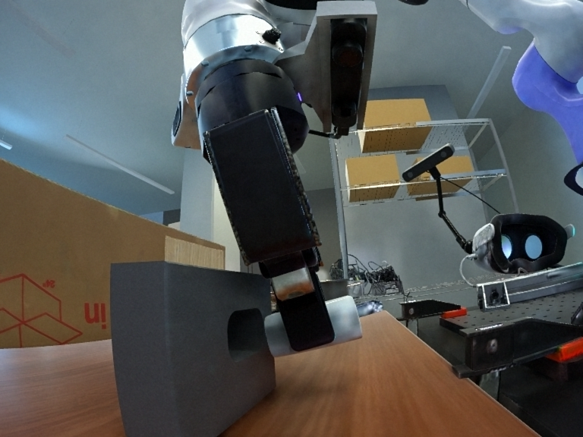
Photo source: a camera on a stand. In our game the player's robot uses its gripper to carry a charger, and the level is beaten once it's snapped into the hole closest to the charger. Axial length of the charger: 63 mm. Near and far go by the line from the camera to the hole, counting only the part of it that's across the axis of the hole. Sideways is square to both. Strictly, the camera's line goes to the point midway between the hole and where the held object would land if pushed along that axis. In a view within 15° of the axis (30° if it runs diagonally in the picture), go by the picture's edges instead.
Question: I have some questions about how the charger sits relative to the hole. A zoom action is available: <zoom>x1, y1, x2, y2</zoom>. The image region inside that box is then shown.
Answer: <zoom>200, 200, 420, 420</zoom>
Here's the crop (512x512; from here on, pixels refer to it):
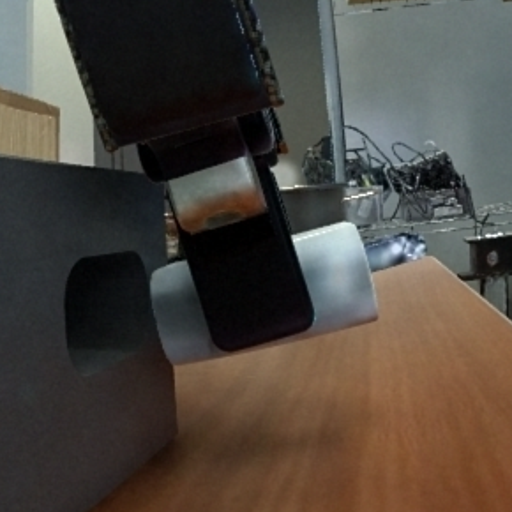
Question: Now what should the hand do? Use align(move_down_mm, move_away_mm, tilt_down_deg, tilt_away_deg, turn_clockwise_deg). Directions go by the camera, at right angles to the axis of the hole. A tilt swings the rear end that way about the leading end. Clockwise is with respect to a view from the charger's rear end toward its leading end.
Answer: align(-0.3, -24.7, 12, -8, 0)
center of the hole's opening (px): (112, 309)
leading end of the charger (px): (172, 312)
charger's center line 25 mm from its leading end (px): (272, 290)
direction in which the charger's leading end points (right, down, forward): [-0.97, 0.25, 0.06]
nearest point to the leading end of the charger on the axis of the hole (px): (130, 309)
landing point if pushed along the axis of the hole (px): (156, 311)
